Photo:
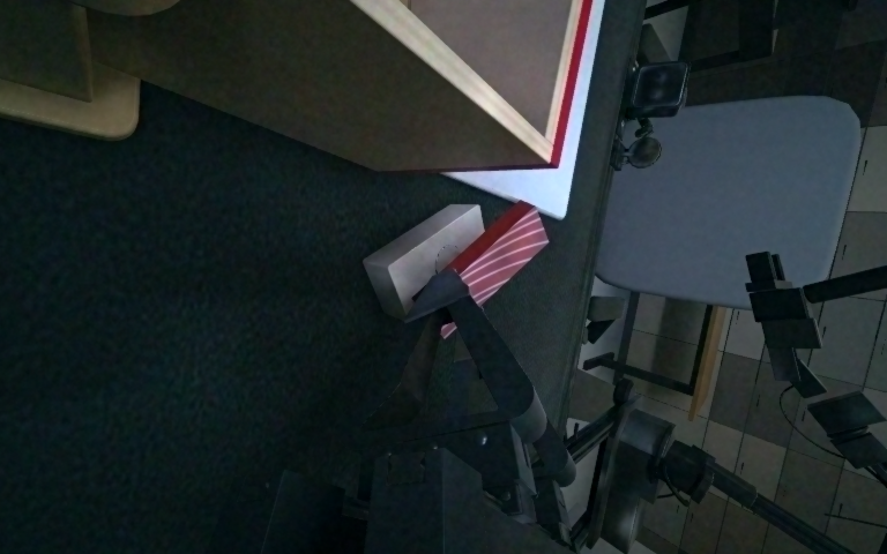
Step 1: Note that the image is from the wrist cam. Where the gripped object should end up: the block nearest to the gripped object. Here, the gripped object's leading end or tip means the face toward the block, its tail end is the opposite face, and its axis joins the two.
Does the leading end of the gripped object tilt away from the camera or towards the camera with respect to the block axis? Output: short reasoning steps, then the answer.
Leading end at [477, 263]
10 mm back along its center line: [490, 270]
If it were straight, that would be at [493, 266]
The difference has a component of 1.9 px towards the camera
At about 1.22 px/mm, that's 1.9 / 1.22 = 1.6 mm
Its tail end leans asin(1.6 / 10) = 9° that way, so its leading end points away from the camera
Answer: Away

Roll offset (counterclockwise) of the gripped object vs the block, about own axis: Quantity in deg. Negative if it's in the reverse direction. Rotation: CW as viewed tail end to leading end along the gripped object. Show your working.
Across its leading end, its midline runs from [423, 313] to [528, 217]
Matched to the block, that would run from [414, 297] to [531, 235]
So it's rolled about 18° counterclockwise
Answer: +18

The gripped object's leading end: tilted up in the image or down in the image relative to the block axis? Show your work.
Leading end at [477, 263]
10 mm back along its center line: [490, 270]
If it were straight, that would be at [493, 266]
The difference has a component of 4.9 px down in the image
At about 2.06 px/mm, that's 4.9 / 2.06 = 2.4 mm
Its tail end leans asin(2.4 / 10) = 14° that way, so its leading end points up in the image
Answer: Up

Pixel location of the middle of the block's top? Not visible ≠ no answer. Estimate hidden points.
[448, 261]

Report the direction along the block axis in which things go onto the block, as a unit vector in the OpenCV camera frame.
[-0.70, -0.16, 0.69]

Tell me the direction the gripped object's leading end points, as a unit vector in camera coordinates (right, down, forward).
[-0.52, -0.38, 0.76]

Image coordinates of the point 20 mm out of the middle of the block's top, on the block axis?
[477, 267]

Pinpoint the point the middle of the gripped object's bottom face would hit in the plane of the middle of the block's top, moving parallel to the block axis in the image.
[452, 259]
